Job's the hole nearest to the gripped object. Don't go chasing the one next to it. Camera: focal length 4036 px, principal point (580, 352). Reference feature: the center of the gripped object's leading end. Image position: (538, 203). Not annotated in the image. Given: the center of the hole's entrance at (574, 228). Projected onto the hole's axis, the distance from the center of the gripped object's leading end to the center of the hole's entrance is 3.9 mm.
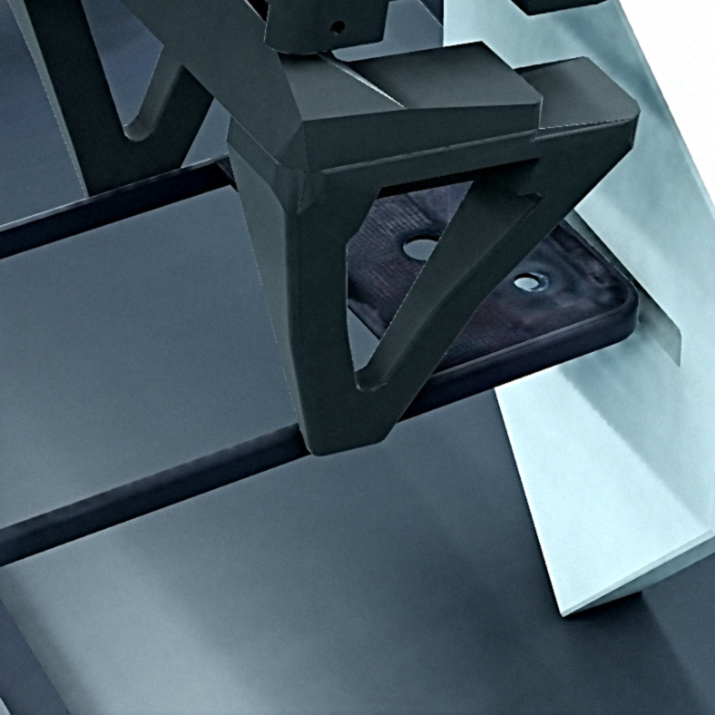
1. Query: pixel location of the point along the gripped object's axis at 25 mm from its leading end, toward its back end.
(421, 243)
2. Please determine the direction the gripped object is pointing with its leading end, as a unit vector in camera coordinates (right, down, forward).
[0.84, -0.30, 0.45]
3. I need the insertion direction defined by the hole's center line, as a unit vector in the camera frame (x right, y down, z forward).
[0.88, -0.27, 0.39]
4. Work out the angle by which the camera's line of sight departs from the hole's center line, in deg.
67 deg
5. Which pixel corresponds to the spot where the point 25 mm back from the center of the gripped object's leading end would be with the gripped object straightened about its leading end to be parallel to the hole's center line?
(415, 239)
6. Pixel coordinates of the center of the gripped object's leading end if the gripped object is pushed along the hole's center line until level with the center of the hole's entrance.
(557, 198)
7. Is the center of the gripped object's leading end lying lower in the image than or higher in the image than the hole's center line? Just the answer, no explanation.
higher
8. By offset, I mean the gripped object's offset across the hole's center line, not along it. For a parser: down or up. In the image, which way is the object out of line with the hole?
up
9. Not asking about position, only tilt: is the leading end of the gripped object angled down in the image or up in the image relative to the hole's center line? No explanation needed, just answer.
up
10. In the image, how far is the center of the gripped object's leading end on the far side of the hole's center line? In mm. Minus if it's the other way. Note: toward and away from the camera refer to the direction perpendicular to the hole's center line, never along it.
3.8
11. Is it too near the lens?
No
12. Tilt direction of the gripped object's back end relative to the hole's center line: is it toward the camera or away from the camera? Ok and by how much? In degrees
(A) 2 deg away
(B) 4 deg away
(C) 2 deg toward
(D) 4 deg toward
D
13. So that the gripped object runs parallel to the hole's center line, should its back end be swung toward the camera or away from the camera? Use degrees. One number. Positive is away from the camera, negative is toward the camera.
4
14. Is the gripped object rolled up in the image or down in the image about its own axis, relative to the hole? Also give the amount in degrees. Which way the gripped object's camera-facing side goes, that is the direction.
0 deg
